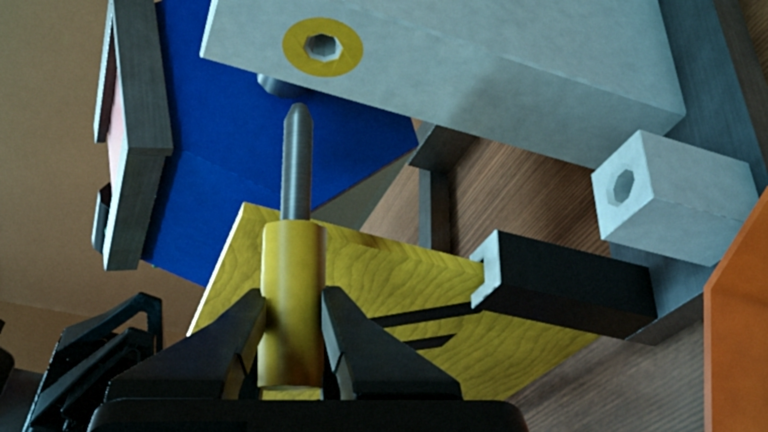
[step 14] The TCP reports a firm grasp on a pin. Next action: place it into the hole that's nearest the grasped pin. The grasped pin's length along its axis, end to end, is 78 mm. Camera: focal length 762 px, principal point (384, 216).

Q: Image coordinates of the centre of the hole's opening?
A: (322, 48)
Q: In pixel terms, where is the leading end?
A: (299, 105)
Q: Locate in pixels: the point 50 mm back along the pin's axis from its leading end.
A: (293, 279)
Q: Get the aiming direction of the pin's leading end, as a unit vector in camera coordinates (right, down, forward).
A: [0.00, -0.95, 0.31]
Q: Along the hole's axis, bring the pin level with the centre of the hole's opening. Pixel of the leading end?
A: (309, 20)
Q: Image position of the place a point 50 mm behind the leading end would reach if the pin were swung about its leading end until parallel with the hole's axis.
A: (281, 258)
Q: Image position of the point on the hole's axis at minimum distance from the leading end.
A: (314, 132)
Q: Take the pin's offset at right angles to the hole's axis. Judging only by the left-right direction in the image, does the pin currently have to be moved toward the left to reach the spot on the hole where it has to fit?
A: No
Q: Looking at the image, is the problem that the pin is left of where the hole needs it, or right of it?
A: It's left of it.
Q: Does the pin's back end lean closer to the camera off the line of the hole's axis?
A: no
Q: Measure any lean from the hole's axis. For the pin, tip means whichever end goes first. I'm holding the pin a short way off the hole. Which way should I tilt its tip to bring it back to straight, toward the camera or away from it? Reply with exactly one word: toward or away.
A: away
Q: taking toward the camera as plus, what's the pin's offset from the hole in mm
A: +11.0 mm
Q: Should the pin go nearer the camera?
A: No
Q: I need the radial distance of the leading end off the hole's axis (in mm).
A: 12.1 mm
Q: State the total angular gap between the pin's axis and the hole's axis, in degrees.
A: 16°
